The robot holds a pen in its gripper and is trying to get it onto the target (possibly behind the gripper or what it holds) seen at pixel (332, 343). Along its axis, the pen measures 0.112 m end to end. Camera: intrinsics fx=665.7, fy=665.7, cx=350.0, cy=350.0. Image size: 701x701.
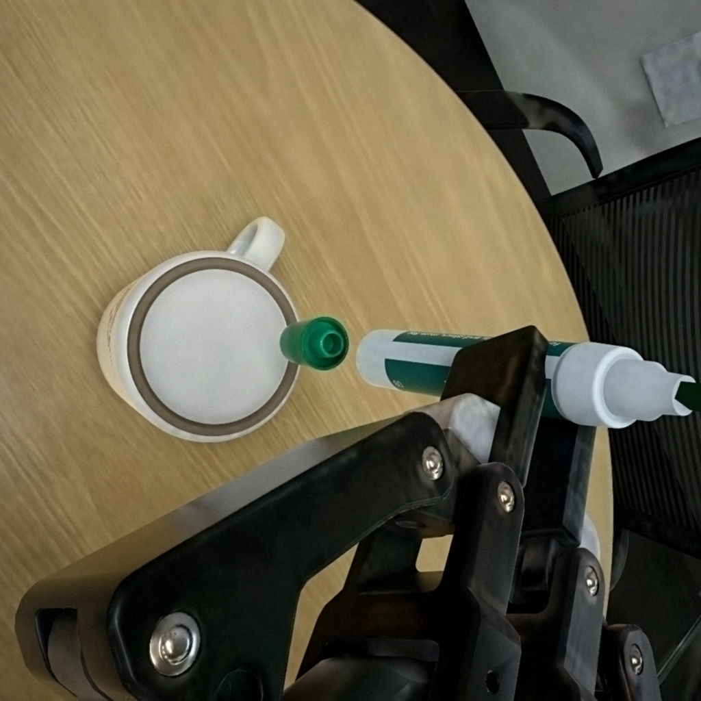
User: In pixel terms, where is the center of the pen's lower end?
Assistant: [379, 357]
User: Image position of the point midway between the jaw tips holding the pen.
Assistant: [528, 375]
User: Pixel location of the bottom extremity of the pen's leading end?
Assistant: [377, 386]
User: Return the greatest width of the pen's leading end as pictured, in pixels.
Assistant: 57 px
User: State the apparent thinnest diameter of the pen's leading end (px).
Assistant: 49 px
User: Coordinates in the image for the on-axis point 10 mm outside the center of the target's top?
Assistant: [346, 344]
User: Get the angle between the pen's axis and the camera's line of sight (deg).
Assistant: 31°
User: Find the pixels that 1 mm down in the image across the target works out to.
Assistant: 2.9
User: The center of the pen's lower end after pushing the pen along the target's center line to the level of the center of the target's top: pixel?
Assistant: [347, 355]
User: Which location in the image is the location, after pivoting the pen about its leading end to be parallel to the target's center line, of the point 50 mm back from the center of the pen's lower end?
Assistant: [483, 364]
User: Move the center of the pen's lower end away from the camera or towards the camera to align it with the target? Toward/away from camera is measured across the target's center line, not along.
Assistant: towards
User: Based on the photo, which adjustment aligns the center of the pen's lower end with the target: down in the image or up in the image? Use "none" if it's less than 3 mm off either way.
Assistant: up
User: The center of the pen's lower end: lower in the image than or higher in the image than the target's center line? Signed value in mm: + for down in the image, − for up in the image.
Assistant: 3.8
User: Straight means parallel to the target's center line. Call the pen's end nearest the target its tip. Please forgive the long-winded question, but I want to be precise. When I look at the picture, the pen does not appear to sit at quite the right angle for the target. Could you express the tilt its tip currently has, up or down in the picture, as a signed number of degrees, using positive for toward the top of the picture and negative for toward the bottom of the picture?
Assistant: +2°
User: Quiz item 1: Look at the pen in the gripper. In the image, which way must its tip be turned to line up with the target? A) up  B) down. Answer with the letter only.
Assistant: B
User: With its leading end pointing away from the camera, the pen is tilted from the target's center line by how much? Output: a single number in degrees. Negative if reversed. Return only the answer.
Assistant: 1
